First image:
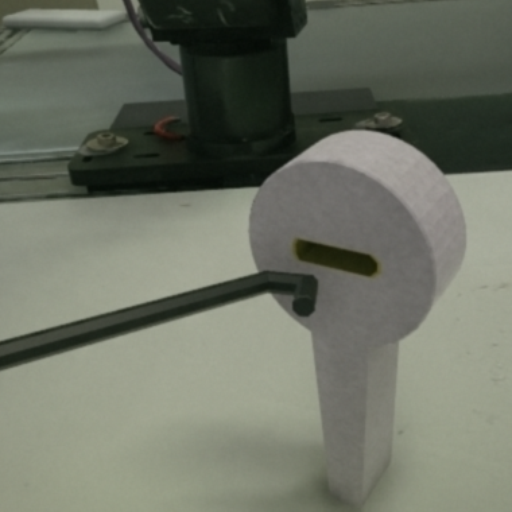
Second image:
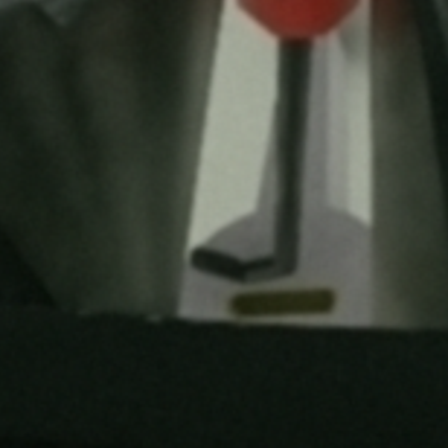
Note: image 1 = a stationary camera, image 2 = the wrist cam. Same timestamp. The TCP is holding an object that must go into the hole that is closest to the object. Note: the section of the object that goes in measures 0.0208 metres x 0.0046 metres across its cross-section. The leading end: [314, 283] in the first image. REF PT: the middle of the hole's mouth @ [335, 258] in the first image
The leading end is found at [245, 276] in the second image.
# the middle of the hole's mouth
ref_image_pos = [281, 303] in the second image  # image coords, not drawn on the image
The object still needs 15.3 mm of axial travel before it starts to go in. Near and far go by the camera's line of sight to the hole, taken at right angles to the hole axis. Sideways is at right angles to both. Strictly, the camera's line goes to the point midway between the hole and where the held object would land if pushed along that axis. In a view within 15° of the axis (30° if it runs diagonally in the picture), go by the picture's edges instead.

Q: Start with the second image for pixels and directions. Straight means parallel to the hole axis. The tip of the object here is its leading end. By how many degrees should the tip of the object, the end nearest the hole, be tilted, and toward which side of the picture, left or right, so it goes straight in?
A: 8° to the right
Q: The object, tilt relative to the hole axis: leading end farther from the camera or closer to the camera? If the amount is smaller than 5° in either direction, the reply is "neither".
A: farther
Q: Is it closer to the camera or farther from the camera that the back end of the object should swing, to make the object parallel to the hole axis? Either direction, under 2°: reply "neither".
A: farther
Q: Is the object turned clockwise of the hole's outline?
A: No.
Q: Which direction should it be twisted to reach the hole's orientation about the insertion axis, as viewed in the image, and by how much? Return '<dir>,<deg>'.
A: clockwise,5
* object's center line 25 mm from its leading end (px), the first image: [227, 308]
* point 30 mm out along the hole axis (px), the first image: [270, 321]
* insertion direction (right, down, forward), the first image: [0.52, -0.38, 0.77]
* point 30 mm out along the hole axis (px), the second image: [239, 228]
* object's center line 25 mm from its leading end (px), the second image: [243, 233]
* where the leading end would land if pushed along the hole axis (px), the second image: [267, 312]
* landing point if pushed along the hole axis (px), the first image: [345, 252]
